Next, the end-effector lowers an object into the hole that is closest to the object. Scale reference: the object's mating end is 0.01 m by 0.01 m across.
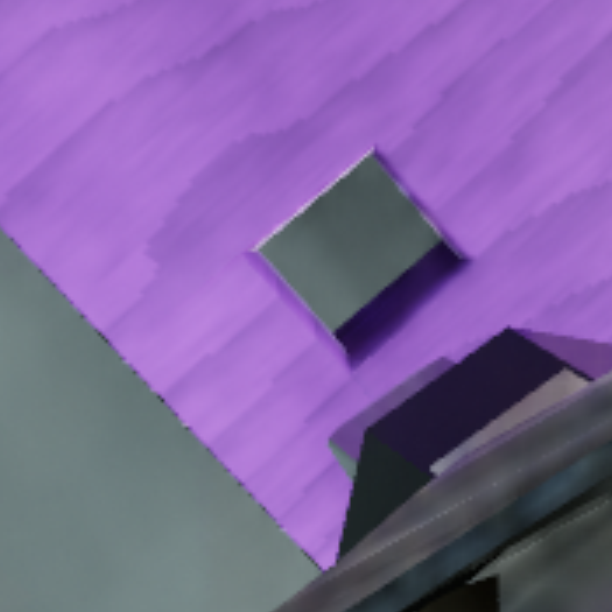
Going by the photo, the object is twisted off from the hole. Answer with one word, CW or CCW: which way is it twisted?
CW

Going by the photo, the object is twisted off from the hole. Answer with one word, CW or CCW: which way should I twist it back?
CCW

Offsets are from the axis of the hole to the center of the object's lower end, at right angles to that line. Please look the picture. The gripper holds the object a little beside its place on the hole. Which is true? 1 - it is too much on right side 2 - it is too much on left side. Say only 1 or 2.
2

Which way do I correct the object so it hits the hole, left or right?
right

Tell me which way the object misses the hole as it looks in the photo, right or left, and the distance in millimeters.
Left, 4.0 millimeters

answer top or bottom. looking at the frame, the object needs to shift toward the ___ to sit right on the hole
top
